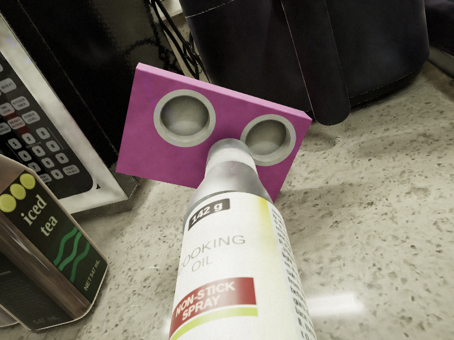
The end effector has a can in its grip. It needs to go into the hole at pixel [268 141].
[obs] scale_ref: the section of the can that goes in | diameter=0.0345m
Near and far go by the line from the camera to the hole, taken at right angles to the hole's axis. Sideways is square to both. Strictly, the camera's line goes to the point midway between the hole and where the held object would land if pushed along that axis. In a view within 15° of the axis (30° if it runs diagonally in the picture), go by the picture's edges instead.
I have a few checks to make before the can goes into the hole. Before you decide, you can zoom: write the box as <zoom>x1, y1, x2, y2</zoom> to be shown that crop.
<zoom>150, 60, 390, 300</zoom>
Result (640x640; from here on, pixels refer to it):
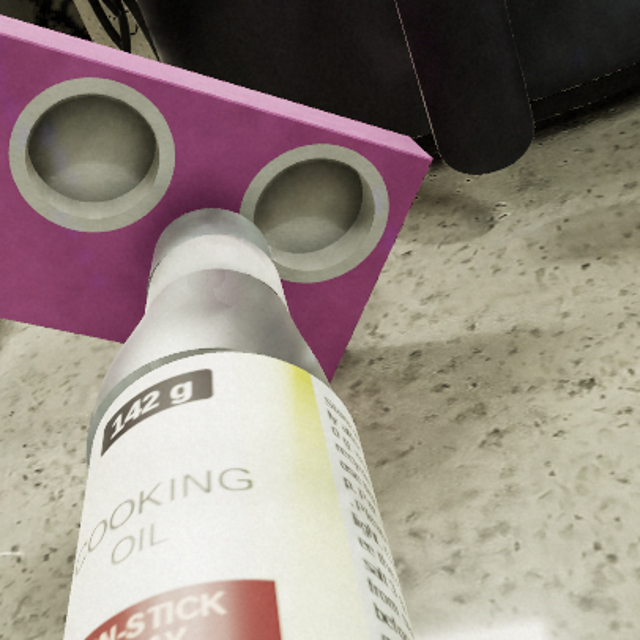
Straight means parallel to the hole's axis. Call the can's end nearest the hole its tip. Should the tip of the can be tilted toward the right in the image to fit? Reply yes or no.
no
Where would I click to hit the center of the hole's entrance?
(314, 216)
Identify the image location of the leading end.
(211, 259)
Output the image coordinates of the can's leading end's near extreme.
(187, 210)
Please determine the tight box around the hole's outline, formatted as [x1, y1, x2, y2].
[253, 158, 374, 270]
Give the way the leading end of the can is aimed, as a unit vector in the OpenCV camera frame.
[-0.02, -0.48, 0.88]
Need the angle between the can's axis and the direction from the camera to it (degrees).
27 degrees
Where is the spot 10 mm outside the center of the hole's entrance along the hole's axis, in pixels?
(323, 230)
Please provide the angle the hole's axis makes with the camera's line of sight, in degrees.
28 degrees
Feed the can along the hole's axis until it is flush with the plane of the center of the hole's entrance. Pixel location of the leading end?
(207, 245)
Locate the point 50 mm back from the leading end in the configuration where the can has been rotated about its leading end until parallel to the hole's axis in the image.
(241, 351)
